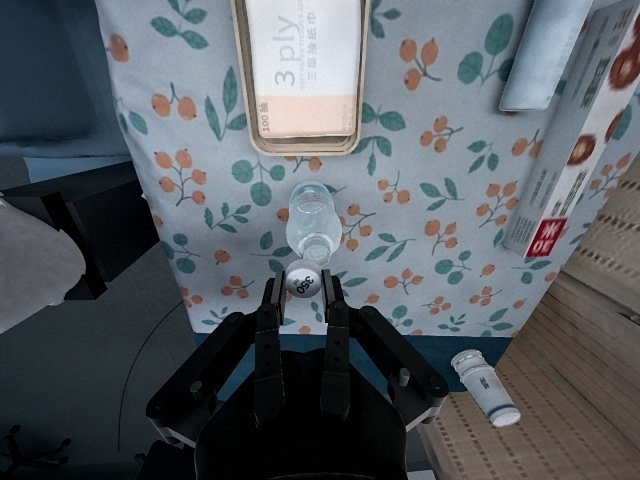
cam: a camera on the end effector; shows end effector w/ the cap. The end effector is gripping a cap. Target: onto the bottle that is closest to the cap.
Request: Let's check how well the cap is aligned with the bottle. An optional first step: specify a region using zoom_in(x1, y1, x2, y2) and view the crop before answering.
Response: zoom_in(250, 220, 350, 320)
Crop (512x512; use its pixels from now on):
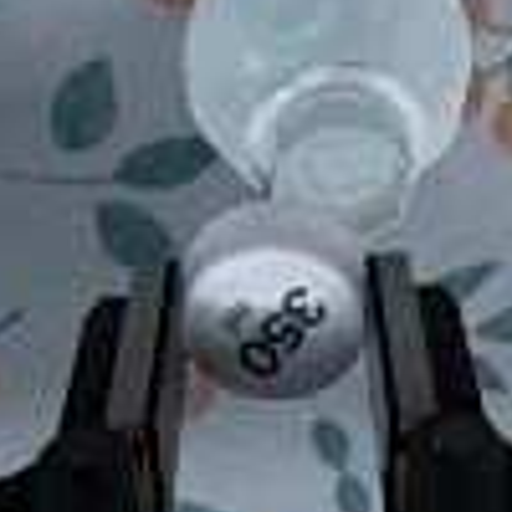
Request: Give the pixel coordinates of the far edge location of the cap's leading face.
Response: (282,346)
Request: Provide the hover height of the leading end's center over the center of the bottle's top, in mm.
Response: 7.5 mm
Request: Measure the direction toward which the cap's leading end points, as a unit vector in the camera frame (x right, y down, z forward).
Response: [-0.01, -0.46, 0.89]
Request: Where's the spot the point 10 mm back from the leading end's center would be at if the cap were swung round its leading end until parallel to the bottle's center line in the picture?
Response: (277,313)
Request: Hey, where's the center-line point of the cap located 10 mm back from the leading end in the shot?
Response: (273,313)
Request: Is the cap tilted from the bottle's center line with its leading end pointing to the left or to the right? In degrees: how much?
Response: Right, 3 degrees
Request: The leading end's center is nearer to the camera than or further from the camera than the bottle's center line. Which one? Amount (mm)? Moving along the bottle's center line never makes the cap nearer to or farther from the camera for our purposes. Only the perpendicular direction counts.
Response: Further, 11.2 mm
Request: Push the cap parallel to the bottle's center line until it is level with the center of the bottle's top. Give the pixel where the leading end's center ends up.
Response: (276,248)
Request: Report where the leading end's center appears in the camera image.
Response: (277,275)
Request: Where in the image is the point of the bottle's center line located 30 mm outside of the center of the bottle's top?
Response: (355,299)
